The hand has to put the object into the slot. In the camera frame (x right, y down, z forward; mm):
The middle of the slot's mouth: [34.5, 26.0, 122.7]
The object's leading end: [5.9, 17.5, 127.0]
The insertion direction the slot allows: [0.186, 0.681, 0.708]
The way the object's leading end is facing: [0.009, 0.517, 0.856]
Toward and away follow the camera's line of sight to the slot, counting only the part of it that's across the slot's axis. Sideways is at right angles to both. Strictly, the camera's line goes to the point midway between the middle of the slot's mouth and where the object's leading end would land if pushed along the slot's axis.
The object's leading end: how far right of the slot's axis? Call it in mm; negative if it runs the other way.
-27.6
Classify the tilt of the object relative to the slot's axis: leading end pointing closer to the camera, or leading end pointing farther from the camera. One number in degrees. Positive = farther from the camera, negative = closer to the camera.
+12.9
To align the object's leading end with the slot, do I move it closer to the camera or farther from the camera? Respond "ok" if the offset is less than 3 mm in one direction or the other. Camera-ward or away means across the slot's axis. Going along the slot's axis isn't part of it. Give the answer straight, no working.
Closer
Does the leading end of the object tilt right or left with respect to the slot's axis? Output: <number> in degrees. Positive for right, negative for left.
-10.0
